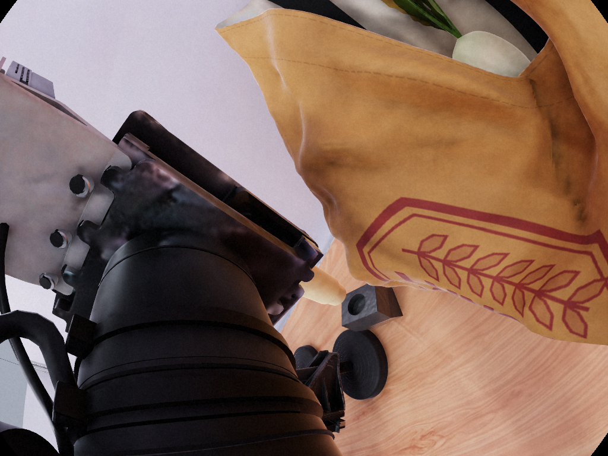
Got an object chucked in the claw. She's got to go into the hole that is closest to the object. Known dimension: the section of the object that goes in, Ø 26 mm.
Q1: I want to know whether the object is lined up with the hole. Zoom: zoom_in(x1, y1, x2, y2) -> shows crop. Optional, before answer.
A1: zoom_in(290, 220, 400, 330)
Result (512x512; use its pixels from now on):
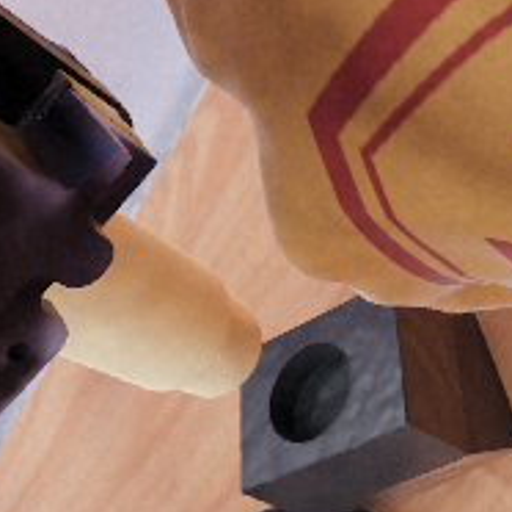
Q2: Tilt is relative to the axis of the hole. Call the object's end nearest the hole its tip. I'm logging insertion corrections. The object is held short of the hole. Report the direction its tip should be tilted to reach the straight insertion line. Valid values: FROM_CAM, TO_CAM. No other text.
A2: TO_CAM
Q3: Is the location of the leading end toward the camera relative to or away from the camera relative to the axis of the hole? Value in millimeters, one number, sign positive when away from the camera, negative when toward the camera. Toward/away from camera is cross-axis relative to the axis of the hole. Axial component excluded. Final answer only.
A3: 2
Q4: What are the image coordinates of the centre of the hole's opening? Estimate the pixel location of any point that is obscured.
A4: (309, 392)
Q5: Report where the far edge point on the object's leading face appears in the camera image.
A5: (182, 328)
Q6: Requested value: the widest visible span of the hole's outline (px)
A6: 108 px
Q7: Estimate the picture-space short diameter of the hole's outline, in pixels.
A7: 73 px
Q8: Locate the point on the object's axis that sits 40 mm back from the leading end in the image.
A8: (124, 301)
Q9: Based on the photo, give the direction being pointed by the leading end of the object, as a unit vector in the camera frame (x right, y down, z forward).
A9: [0.61, 0.45, 0.66]
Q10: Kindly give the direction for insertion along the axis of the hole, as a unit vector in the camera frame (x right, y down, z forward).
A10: [0.76, 0.51, 0.41]
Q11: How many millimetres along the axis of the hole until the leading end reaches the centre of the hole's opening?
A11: 32 mm
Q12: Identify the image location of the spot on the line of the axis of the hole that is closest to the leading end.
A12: (224, 347)
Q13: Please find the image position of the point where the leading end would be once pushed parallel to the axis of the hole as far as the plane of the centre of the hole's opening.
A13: (303, 392)
